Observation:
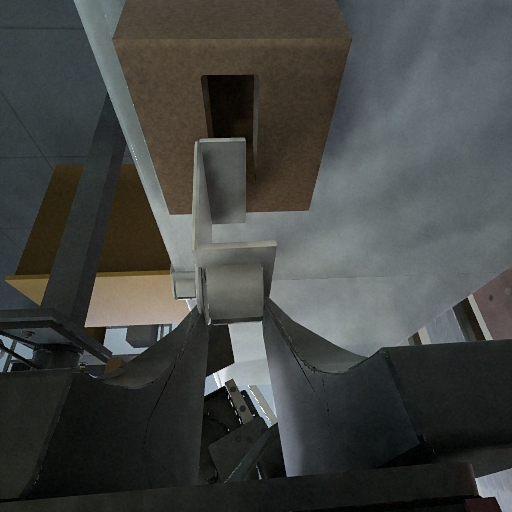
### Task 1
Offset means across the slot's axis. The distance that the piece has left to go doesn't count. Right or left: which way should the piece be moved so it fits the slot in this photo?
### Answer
right

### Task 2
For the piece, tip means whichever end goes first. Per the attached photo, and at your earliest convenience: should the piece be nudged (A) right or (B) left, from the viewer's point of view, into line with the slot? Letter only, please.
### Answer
A

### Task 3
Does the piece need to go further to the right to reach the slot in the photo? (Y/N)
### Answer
Y

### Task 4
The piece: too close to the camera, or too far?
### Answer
Too far

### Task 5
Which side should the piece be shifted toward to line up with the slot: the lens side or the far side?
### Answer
the lens side
